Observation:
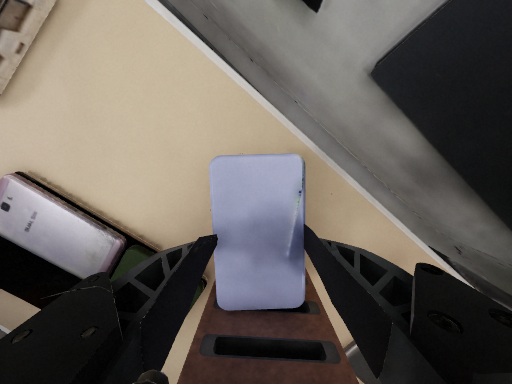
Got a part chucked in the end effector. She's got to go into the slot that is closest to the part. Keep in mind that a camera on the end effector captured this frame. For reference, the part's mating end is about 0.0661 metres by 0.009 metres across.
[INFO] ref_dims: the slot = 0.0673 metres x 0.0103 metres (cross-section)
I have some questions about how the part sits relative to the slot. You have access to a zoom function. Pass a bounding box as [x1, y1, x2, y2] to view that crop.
[130, 104, 410, 384]
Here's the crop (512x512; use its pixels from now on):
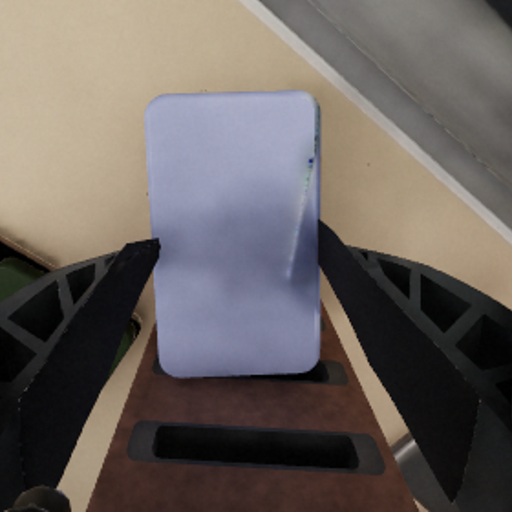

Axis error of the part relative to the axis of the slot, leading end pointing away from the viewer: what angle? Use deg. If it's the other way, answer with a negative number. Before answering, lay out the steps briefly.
If it were straight, the part would be seen about 47° from end-on
It's seen about 49° from end-on
Its rear end leans 49 - 47 = 2° away from the viewer, so its leading end points toward the viewer
So: -2

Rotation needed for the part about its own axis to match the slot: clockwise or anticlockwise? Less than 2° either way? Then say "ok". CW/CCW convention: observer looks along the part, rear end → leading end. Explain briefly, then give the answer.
Across its leading end, its midline runs from (170, 372) to (308, 367)
Matched to the slot, that would run from (170, 371) to (308, 368)
So it's rolled about 1° anticlockwise
So: ok

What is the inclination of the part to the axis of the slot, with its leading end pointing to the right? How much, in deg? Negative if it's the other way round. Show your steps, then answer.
Leading end at (239, 370)
50 mm back along its center line: (236, 255)
If it were straight, that would be at (247, 258)
The difference has a component of 11.5 px to the left
At about 2.53 px/mm, that's 11.5 / 2.53 = 4.5 mm
Its rear end leans asin(4.5 / 50) = 5° that way, so its leading end points to the right
So: 5

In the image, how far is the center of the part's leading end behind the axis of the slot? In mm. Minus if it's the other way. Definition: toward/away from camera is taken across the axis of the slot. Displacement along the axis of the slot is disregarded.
-4.5

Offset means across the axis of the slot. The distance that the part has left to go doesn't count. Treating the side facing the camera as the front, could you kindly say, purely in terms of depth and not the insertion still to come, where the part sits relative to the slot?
In front of it

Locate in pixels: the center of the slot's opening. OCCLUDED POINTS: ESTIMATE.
(250, 367)

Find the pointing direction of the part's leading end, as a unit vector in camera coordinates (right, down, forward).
[0.03, 0.99, 0.11]

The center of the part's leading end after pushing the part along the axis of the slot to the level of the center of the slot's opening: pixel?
(239, 374)

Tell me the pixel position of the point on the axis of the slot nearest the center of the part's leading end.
(250, 363)

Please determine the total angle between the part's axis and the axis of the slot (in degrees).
6
